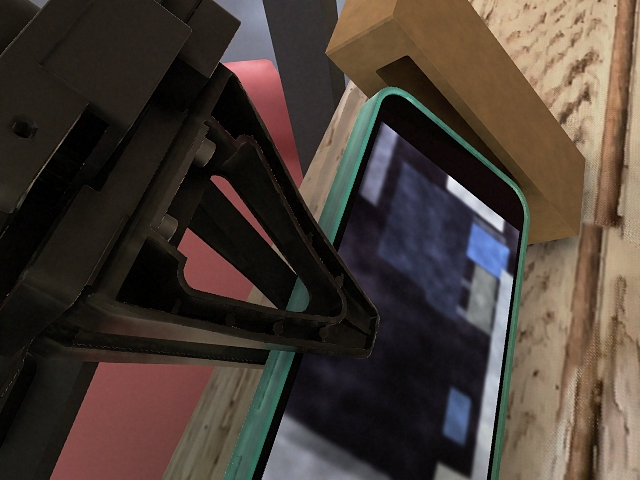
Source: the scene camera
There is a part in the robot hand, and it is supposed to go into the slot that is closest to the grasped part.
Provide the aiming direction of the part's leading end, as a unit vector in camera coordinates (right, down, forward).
[0.29, -0.79, 0.54]
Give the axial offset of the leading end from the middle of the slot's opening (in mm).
3.9
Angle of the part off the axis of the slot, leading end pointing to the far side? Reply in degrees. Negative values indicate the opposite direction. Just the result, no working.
5
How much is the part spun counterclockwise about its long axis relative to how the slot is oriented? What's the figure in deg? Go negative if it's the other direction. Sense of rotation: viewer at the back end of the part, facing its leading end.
11
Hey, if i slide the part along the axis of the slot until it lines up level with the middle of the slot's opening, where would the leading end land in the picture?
(455, 136)
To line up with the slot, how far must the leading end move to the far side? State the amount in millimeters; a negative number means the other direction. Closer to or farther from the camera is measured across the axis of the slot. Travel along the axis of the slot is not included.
0.4
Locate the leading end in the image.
(454, 144)
